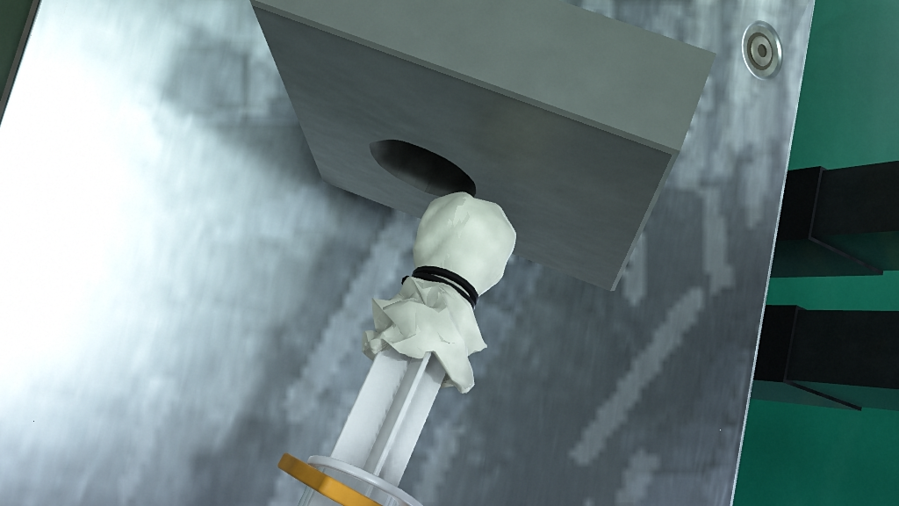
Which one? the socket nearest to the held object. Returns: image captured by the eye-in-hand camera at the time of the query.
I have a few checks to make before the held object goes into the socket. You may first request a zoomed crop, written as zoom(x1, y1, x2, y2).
zoom(250, 40, 700, 490)
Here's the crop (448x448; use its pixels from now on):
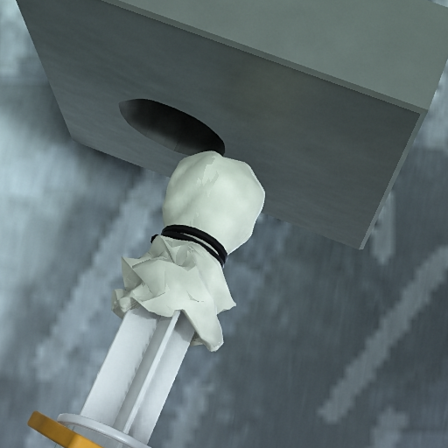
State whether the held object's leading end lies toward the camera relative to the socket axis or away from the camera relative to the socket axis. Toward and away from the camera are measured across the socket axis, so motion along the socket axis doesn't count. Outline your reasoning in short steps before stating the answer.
Leading end at (231, 166), socket at (172, 130)
Gap along the axis ≈ 5.4 mm
Pushed straight in, it lands at (240, 143)
Its miss has a component of 15.8 px toward the camera
Scale that way ≈ 1.68 px/mm
Offset = 15.8 / 1.68 = 9.4 mm
Answer: toward
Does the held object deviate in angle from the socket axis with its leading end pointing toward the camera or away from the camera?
away
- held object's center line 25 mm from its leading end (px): (184, 273)
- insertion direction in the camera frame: [0.38, -0.88, 0.28]
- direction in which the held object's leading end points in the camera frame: [0.37, -0.84, 0.40]
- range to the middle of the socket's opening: 20.5 cm
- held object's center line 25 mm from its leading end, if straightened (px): (182, 277)
